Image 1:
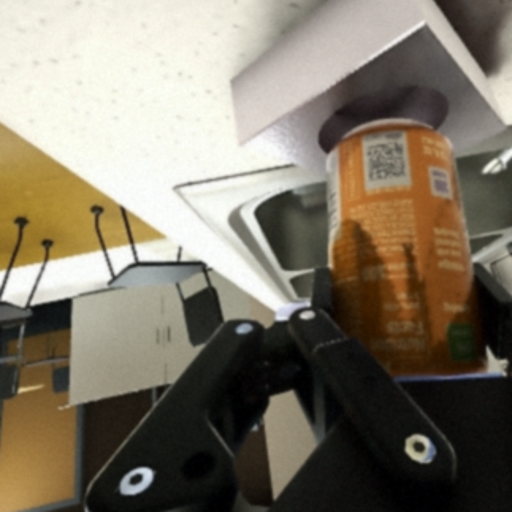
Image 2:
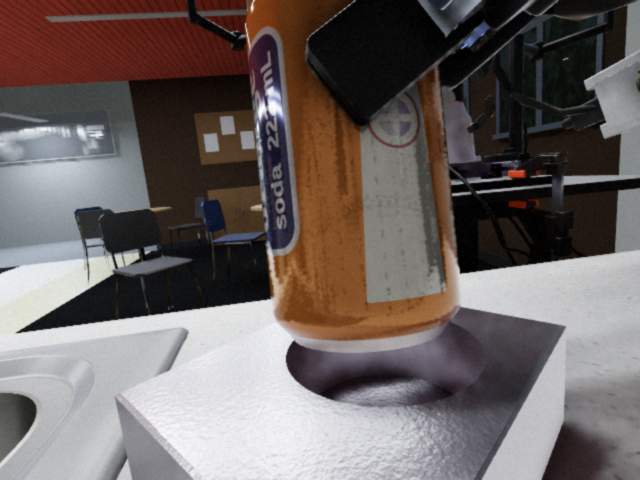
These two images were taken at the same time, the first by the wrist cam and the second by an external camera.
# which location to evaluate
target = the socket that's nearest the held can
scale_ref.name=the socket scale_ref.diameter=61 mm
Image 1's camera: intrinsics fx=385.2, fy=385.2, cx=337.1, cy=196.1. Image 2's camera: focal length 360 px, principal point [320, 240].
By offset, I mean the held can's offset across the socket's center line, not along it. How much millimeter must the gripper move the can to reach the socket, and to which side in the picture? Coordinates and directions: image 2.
4 mm to the right

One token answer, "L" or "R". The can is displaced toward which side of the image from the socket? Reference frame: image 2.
L

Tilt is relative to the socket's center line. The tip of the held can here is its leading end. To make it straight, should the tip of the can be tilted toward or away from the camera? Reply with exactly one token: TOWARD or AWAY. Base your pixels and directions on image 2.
AWAY

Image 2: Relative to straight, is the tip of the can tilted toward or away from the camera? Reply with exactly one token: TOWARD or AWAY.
TOWARD

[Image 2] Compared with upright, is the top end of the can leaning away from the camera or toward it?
away

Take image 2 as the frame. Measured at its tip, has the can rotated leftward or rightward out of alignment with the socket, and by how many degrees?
Rightward, 2°

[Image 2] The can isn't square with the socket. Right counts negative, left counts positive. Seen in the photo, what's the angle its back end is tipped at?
2°

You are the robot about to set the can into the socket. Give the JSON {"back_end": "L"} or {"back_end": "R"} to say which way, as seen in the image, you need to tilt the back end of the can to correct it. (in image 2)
{"back_end": "R"}

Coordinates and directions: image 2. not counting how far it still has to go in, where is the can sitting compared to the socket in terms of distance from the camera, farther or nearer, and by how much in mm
nearer, 2 mm
